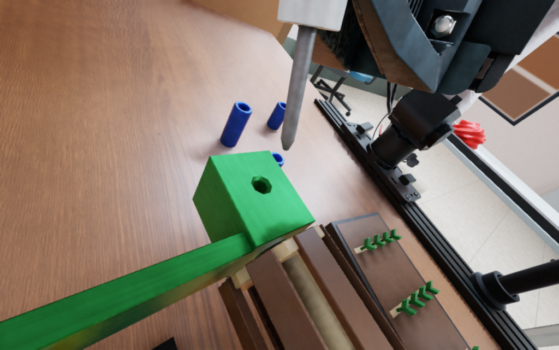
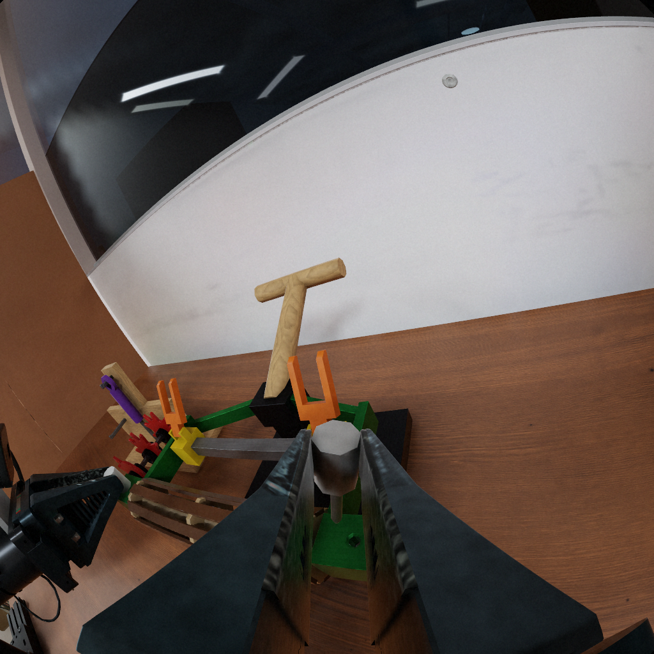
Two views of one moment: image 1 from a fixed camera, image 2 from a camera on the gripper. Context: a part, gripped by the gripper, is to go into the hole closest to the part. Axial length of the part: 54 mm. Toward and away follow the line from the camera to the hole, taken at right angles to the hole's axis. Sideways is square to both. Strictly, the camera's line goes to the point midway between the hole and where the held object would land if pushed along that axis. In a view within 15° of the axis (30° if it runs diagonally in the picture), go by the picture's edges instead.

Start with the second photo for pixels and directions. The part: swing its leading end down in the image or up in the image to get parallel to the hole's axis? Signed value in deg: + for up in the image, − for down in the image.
2
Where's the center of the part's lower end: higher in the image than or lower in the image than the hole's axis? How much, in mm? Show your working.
Leading end at [336, 522], hole at [353, 540]
Gap along the axis ≈ 19.5 mm
Pushed straight in, it lands at [353, 537]
Its miss has a component of 3.0 px up in the image
Scale that way ≈ 1.87 px/mm
Offset = 3.0 / 1.87 = 1.6 mm
Answer: Higher, 1.6 mm
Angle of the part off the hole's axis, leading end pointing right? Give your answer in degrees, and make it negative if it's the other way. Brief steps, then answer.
Leading end at [336, 522]
50 mm back along its center line: [336, 445]
If it were straight, that would be at [274, 456]
The difference has a component of 58.2 px right
At about 3.02 px/mm, that's 58.2 / 3.02 = 19.3 mm
Its back end leans asin(19.3 / 50) = 23° that way, so its leading end points left
Answer: -23
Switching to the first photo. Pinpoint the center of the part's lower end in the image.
[285, 150]
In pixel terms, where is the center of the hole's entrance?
[261, 184]
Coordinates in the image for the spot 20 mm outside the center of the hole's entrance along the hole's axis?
[288, 146]
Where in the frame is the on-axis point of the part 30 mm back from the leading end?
[306, 36]
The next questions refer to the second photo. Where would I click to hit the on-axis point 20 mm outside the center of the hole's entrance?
[336, 524]
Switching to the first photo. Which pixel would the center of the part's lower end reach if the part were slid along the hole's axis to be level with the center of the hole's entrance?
[259, 187]
